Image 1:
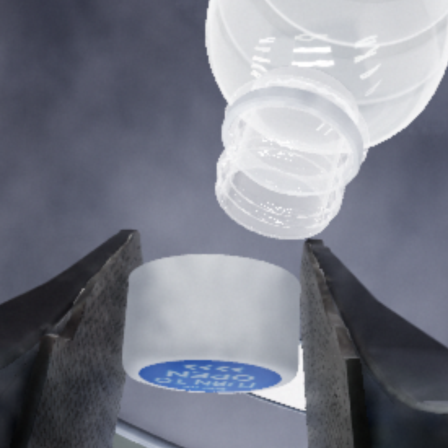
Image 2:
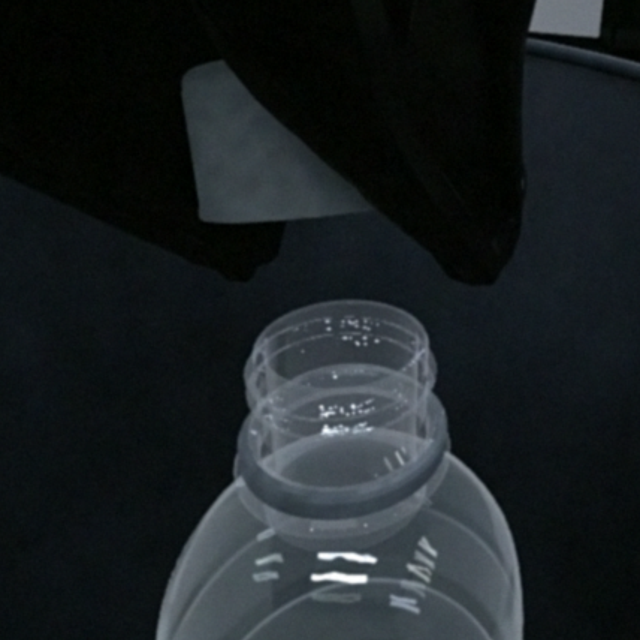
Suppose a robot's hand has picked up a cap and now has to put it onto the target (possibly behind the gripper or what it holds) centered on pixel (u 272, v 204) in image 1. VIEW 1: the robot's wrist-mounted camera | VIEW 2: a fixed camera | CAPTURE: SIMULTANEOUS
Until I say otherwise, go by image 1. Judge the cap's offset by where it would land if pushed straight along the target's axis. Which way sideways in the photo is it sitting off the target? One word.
left
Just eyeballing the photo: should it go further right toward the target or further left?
It should go further right.
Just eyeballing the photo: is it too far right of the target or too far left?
It's too far left.
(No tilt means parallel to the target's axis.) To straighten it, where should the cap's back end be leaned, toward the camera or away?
It should be leaned toward the camera.
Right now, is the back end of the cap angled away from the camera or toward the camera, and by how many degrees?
Away from the camera, 9 degrees
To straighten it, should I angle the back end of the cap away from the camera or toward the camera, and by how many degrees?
Toward the camera, 9 degrees
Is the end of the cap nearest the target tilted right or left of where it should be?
left
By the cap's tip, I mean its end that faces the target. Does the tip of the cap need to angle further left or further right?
Further right
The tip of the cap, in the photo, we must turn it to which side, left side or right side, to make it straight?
right
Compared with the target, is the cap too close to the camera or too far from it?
Too close
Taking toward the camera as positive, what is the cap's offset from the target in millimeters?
5.8 mm
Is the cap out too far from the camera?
No
